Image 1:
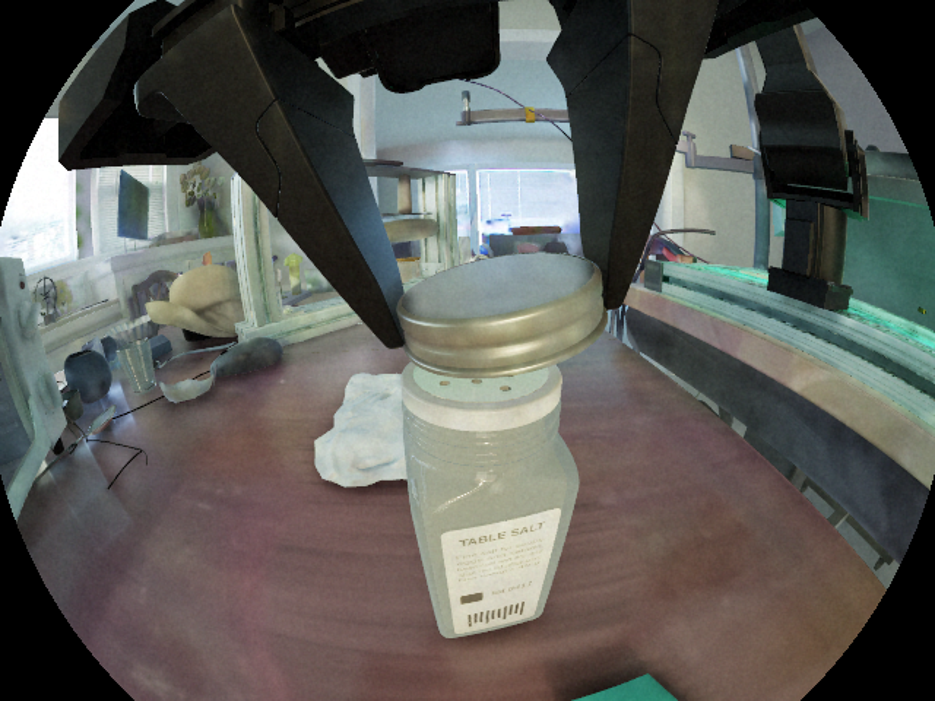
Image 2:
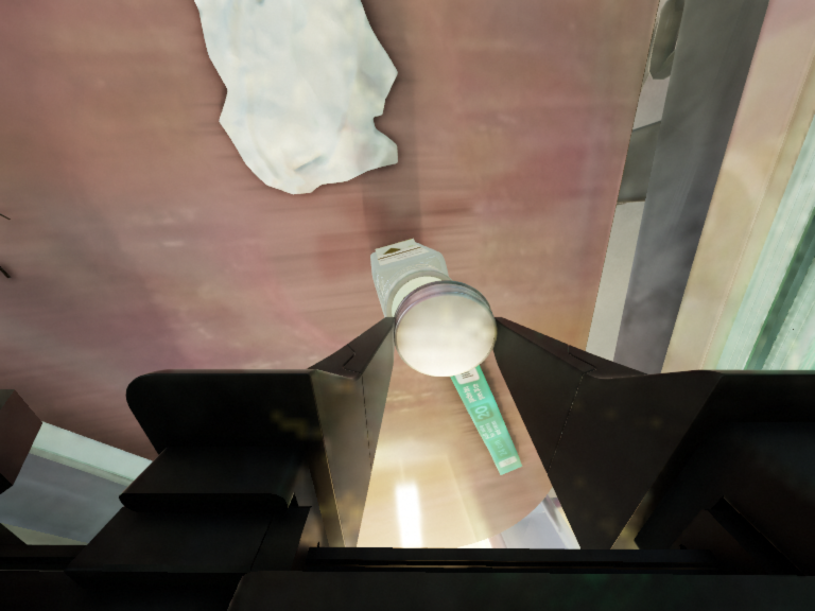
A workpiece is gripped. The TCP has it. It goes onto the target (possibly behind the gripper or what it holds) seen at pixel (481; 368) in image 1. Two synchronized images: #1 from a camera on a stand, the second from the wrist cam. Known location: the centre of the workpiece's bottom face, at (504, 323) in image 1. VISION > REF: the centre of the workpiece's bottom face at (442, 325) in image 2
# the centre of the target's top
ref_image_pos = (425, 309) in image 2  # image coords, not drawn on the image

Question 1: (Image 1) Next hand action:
Swing the workpiece's tail end 10 degrees right and 8 degrees farther from the camera, pivoting on its leading end. Move the workpiece 5 mm left and 4 mm farther from the camera. Then slide it straight on.
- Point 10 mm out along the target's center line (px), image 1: (480, 329)
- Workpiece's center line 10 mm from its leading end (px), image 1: (496, 280)
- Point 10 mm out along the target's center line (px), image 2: (430, 316)
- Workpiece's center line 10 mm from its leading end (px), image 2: (444, 338)
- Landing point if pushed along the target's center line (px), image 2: (435, 315)
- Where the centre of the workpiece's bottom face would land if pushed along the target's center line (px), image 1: (504, 374)

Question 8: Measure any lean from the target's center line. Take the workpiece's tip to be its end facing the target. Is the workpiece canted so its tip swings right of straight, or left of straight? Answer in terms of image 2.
Right

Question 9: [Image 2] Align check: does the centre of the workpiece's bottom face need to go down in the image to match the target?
No

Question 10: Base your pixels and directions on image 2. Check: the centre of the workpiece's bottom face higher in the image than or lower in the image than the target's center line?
Lower
